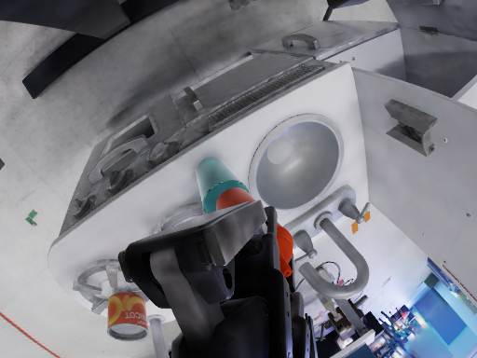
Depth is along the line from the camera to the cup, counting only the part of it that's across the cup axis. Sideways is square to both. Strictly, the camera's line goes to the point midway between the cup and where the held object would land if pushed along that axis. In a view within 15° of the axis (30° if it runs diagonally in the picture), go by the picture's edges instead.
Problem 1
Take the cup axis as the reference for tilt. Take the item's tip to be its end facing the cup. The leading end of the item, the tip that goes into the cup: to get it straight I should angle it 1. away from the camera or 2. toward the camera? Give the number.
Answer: 2
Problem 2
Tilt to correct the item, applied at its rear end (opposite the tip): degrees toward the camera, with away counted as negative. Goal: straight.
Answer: -15°
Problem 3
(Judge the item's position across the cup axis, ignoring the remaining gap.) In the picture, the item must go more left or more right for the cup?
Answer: More left
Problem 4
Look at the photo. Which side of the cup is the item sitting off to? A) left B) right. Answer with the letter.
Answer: B
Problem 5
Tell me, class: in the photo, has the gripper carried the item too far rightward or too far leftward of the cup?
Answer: It has carried it too far rightward.
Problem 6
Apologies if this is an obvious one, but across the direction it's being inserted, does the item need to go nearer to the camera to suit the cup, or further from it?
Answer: further
